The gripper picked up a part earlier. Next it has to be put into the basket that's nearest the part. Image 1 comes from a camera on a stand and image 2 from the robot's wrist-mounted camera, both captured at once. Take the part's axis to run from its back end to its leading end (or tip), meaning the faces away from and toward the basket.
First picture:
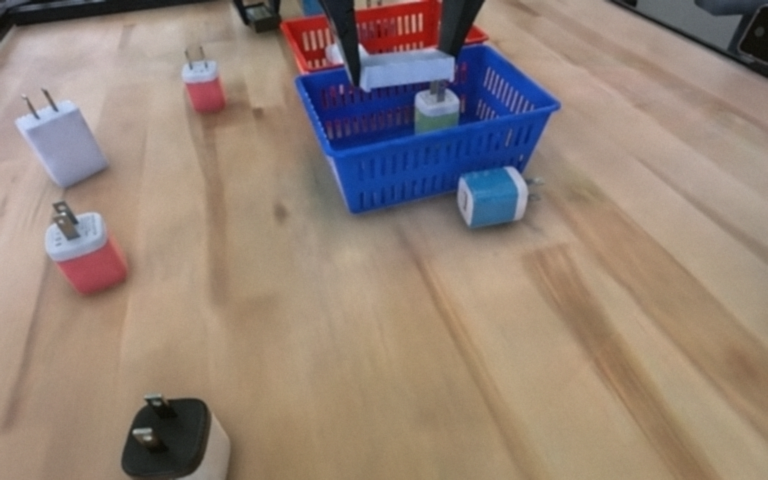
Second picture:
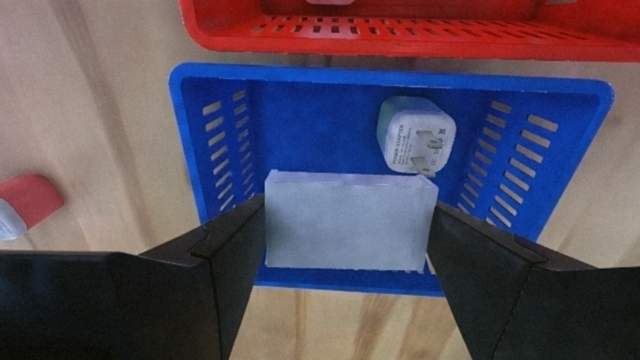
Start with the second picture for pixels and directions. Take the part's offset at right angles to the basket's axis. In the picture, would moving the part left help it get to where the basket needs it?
No
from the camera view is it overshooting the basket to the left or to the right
to the left
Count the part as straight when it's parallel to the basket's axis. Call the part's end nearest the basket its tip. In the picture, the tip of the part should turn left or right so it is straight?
right
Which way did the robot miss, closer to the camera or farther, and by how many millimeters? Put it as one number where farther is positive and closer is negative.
-4.9 mm
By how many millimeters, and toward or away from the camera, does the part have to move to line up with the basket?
4.9 mm away from the camera.
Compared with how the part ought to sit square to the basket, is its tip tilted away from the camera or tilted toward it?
Away from the camera
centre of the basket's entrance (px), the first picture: [419, 90]
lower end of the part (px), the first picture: [402, 80]
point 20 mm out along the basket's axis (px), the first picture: [420, 60]
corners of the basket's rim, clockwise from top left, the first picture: [298, 77], [483, 44], [557, 104], [332, 152]
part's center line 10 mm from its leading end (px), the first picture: [402, 65]
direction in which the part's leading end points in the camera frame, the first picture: [0.04, 0.84, 0.54]
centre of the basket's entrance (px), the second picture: [369, 207]
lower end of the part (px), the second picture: [344, 211]
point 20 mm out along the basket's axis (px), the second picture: [375, 239]
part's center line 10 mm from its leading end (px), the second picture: [347, 223]
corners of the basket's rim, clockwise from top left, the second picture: [176, 75], [607, 93], [498, 296], [220, 279]
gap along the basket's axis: 7.3 mm
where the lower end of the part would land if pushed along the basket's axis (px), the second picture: [344, 201]
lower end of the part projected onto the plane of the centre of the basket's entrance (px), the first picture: [402, 91]
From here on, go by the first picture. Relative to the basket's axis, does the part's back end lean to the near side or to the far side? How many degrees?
11.7° to the far side
